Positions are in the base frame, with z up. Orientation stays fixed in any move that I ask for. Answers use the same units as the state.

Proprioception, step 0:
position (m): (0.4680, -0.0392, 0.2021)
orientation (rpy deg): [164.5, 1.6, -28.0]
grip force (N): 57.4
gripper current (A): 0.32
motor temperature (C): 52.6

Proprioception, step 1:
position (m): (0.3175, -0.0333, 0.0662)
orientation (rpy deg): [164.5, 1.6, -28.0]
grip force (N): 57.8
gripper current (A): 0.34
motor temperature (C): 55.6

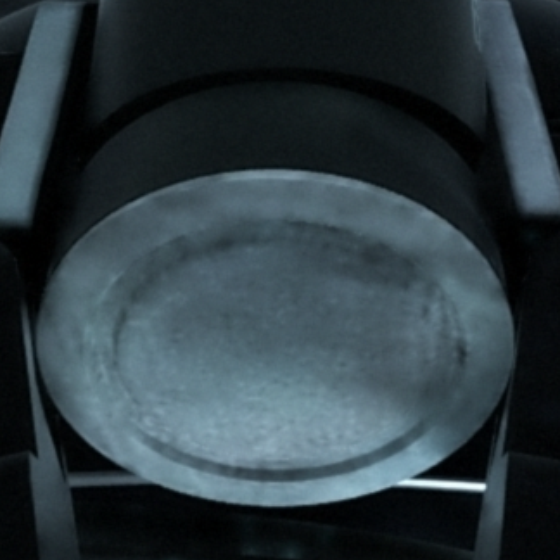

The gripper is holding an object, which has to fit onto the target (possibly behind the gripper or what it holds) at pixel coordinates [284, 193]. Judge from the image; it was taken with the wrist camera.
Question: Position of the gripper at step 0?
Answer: (0.4680, -0.0392, 0.2021)
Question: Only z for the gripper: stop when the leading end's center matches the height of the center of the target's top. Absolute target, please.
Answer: (0.3175, -0.0333, 0.0583)
